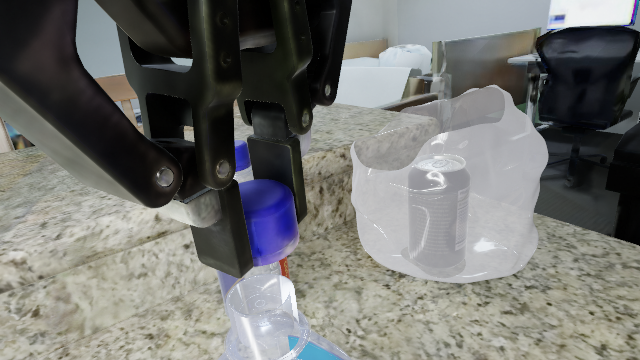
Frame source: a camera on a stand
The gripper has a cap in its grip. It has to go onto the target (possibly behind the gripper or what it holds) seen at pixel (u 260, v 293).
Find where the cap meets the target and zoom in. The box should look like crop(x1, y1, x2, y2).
crop(160, 120, 400, 360)
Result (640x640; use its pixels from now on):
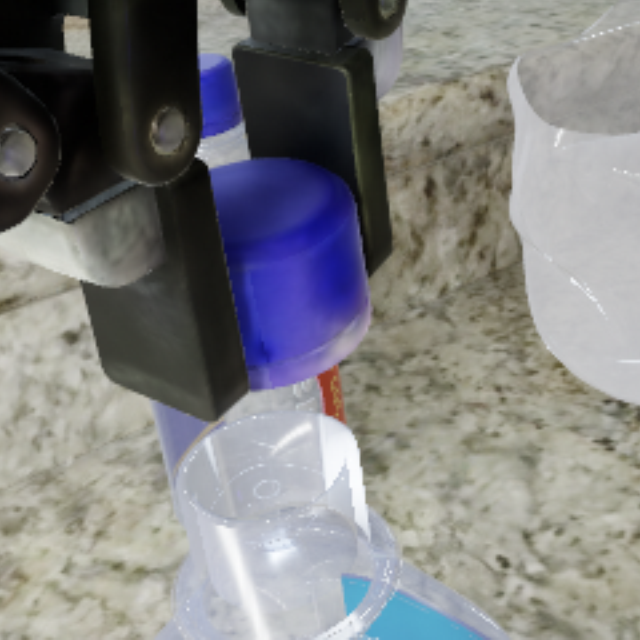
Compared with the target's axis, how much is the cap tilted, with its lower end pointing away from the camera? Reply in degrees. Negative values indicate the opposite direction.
6.4
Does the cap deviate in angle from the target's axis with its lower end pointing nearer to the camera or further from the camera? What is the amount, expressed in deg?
6.4 deg further
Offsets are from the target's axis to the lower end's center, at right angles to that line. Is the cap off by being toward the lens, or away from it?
Away from the lens, 16.6 mm.
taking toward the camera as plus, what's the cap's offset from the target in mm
-16.6 mm
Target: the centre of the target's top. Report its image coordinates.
(268, 463)
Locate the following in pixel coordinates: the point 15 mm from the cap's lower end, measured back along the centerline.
(254, 239)
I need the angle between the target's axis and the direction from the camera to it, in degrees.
52.8
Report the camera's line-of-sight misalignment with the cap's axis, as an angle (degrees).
53.9
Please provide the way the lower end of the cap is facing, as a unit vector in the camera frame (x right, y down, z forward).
[0.08, 0.88, 0.47]
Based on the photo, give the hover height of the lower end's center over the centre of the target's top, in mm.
12.3
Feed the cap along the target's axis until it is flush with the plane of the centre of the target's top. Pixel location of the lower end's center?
(282, 391)
